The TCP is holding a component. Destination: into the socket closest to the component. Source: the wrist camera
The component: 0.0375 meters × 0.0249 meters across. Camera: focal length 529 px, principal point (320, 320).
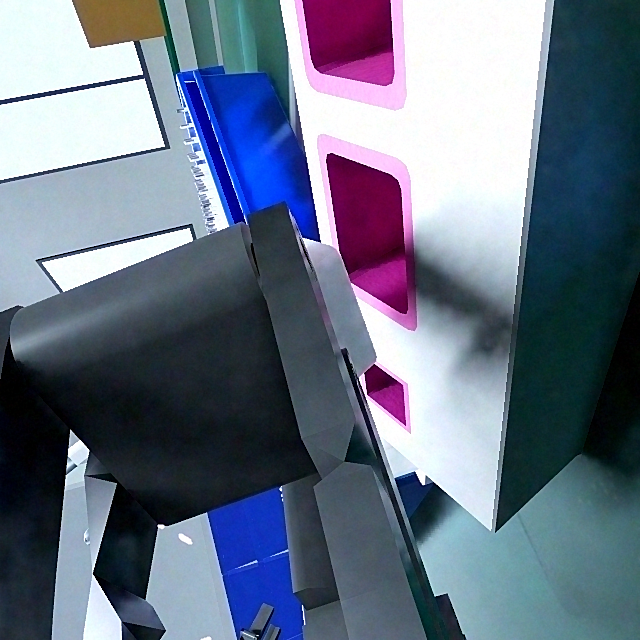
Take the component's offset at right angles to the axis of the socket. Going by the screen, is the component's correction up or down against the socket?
The correction is up on the screen.

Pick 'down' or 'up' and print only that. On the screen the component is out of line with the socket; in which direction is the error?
down

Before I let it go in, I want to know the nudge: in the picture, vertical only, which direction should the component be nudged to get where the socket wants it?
Up

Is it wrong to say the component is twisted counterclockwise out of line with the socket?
No

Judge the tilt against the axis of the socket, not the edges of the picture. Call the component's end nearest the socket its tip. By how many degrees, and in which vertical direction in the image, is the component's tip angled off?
8° up
